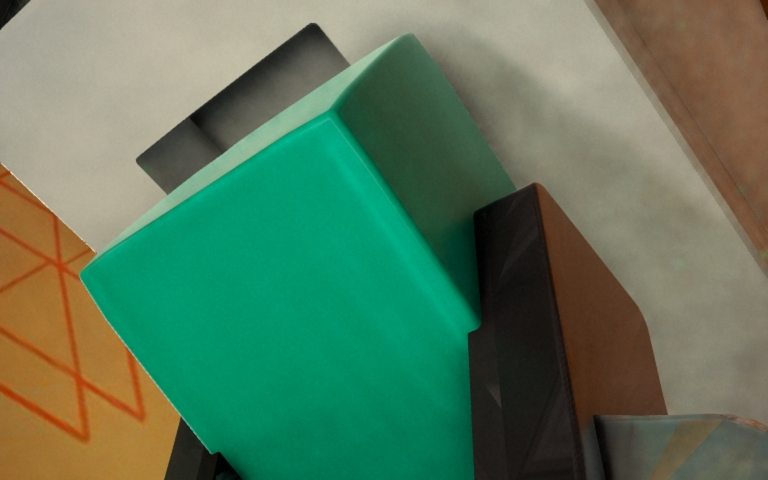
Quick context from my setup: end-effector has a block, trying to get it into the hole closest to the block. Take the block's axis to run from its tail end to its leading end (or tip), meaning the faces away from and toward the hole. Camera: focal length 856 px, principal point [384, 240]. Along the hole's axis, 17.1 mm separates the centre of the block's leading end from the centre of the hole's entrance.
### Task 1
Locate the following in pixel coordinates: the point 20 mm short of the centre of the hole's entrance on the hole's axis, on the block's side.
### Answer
[351, 370]
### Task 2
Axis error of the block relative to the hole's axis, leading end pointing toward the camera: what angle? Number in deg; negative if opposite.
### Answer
-7
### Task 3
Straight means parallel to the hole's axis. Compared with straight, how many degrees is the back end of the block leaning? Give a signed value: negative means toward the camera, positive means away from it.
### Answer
-7°
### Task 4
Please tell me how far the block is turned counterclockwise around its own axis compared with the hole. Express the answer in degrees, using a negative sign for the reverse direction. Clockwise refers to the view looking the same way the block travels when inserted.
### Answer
-2
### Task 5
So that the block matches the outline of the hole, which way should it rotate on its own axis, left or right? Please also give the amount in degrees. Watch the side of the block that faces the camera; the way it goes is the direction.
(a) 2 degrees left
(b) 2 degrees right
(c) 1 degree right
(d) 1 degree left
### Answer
a
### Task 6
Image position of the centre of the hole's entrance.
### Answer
[374, 271]
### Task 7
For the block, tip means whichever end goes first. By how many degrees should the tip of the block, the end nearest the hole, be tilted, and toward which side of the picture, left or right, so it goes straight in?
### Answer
8° to the left
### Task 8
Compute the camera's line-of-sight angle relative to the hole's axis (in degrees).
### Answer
36
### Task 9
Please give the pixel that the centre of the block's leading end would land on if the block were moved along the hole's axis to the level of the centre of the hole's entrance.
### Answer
[462, 236]
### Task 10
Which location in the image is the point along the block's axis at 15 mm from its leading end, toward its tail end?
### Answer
[428, 393]
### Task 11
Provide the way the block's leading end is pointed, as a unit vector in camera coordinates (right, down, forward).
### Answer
[0.24, -0.41, 0.88]
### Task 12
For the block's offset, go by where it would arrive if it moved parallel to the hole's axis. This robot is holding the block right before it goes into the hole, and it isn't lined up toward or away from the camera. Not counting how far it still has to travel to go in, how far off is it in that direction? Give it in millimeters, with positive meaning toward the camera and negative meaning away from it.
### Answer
+7.9 mm
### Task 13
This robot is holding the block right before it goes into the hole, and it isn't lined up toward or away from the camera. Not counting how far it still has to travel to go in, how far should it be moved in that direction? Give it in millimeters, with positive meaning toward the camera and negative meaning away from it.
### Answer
-7.9 mm
